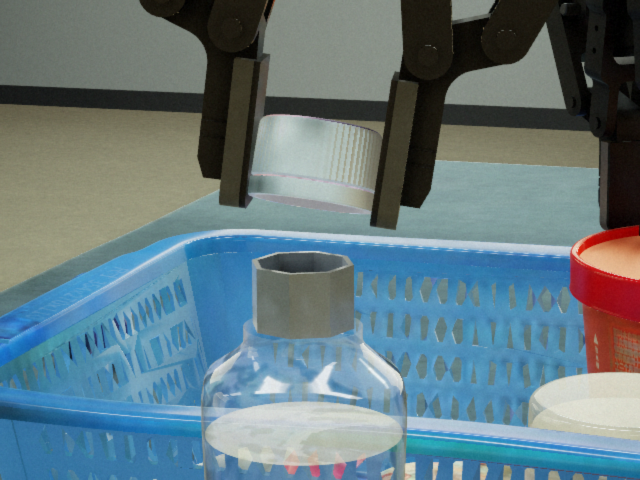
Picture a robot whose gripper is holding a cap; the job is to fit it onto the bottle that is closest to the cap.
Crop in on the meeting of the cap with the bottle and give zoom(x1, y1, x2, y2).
zoom(220, 40, 490, 310)
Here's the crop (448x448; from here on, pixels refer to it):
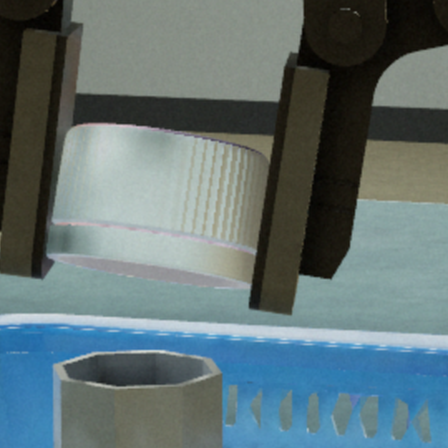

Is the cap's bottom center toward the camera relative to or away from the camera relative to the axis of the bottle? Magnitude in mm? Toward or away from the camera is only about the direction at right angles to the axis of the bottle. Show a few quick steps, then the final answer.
Bottom at (149, 272), bottle at (136, 368)
Gap along the axis ≈ 16.4 mm
Pushed straight on, it lands at (150, 377)
Its miss has a component of 8.6 px toward the camera
Scale that way ≈ 1.49 px/mm
Offset = 8.6 / 1.49 = 5.8 mm
Answer: 5.8 mm toward

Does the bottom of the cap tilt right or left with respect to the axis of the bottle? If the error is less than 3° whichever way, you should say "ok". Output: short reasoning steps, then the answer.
Bottom at (149, 272)
20 mm back along its center line: (169, 142)
If it were straight, that would be at (148, 141)
The difference has a component of 20.9 px right
At about 6.6 px/mm, that's 20.9 / 6.6 = 3.2 mm
Its tail end leans asin(3.2 / 20) = 9° that way, so its bottom points left
Answer: left

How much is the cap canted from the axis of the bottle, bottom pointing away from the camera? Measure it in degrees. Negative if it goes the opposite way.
-16

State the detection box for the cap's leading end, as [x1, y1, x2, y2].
[44, 254, 254, 289]

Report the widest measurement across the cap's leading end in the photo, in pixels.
212

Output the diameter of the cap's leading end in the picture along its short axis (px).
16

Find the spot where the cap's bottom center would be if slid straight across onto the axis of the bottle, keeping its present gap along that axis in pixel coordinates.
(136, 265)
